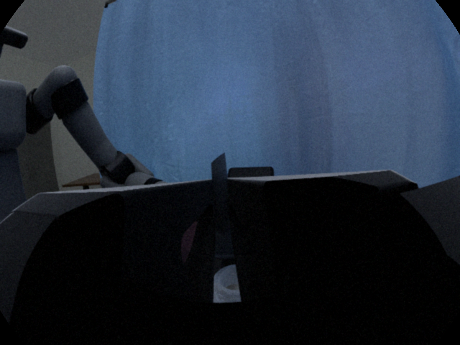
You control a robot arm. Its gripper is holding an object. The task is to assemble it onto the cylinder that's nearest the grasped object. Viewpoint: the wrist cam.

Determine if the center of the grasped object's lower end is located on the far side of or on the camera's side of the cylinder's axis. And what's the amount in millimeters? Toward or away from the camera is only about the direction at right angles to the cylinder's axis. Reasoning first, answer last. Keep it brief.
Leading end at (225, 247), cylinder at (236, 277)
Gap along the axis ≈ 15.5 mm
Pushed straight on, it lands at (227, 268)
Its miss has a component of 9.8 px away from the camera
Scale that way ≈ 1.16 px/mm
Offset = 9.8 / 1.16 = 8.4 mm
So: far side, 8.4 mm

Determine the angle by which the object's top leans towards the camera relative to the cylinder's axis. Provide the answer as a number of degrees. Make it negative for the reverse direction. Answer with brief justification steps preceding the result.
If it were straight, the object would be seen about 56° from end-on
It's seen about 57° from end-on
Its top leans 57 - 56 = 1° away from the camera, so its leading end points towards the camera
So: -1
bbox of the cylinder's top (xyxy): [213, 263, 259, 294]
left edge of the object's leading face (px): (204, 248)
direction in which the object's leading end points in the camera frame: [0.06, 0.98, 0.18]
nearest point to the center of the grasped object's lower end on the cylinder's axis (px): (234, 255)
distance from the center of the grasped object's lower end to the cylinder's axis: 9.4 mm
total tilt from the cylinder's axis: 1 degree
